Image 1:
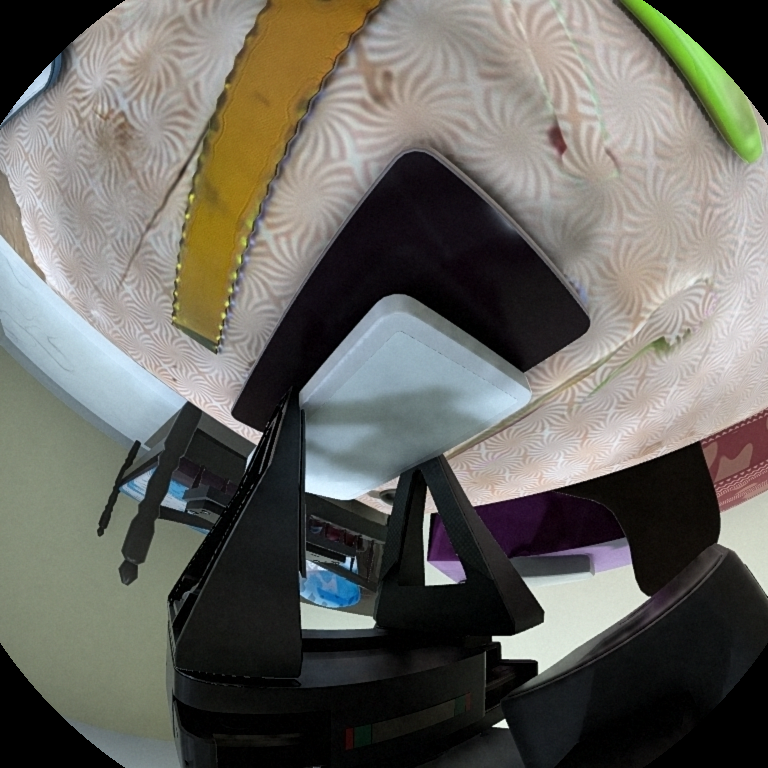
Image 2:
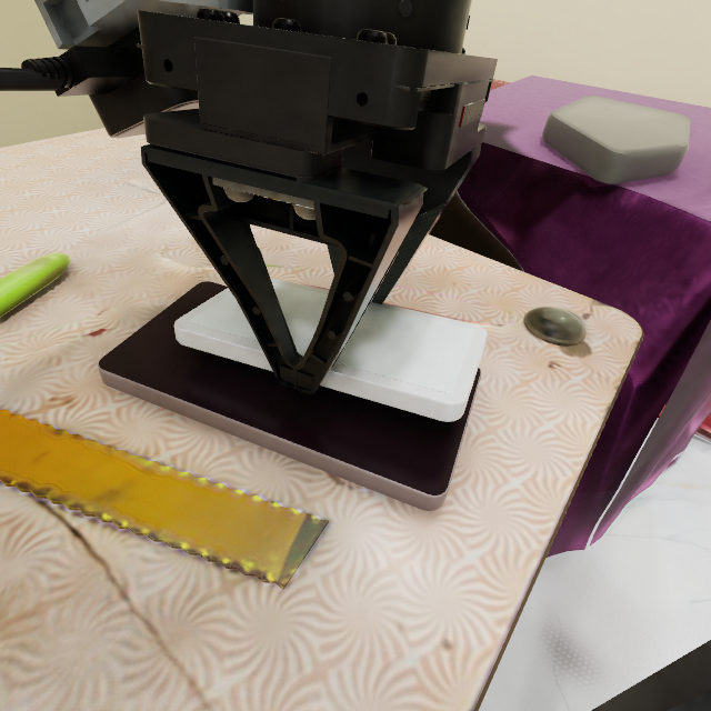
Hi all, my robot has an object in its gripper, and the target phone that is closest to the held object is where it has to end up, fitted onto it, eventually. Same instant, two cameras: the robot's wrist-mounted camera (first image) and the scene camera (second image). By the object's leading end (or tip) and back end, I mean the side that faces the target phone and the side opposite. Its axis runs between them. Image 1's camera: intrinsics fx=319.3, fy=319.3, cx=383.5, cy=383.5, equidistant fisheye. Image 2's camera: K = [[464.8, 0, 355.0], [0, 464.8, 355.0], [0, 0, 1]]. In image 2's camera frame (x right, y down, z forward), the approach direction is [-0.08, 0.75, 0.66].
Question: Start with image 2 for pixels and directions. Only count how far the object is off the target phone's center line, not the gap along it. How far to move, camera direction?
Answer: 3 mm toward the camera.
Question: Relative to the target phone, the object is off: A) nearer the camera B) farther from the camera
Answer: B
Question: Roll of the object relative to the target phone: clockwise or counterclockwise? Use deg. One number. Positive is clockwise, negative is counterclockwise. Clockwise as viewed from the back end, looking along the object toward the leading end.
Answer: 1
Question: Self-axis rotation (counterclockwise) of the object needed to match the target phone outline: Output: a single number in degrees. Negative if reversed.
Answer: 1
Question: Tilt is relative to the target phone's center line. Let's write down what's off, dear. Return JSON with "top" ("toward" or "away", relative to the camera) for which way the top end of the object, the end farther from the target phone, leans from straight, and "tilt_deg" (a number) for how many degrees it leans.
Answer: {"top": "away", "tilt_deg": 9}
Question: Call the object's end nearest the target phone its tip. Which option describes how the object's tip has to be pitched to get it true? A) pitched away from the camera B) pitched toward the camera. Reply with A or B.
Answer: A
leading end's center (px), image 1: (360, 429)
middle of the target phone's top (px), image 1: (364, 383)
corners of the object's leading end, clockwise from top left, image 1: (392, 282), (532, 378), (348, 488), (245, 459)
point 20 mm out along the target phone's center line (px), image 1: (354, 432)
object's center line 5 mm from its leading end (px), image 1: (360, 441)
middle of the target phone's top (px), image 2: (297, 365)
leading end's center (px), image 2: (333, 343)
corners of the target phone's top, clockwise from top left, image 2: (87, 366), (203, 277), (485, 364), (446, 504)
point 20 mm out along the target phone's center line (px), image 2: (297, 325)
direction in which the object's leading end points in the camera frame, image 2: [-0.06, 0.84, 0.54]
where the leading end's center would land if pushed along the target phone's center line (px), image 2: (332, 362)
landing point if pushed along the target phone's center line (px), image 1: (365, 407)
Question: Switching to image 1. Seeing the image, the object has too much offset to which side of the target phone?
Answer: The right
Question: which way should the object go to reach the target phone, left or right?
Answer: left
